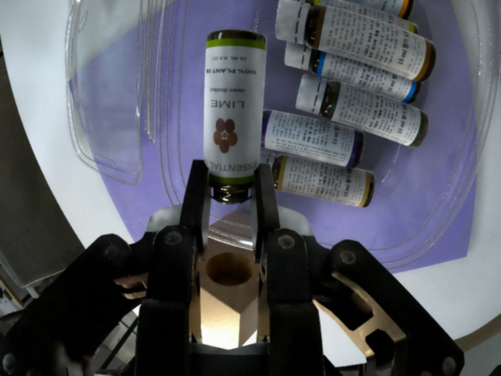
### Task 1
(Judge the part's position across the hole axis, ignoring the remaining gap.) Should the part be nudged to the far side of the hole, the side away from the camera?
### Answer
Yes

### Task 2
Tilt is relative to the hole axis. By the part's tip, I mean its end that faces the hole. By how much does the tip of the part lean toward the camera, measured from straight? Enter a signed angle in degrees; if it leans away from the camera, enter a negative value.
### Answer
2°
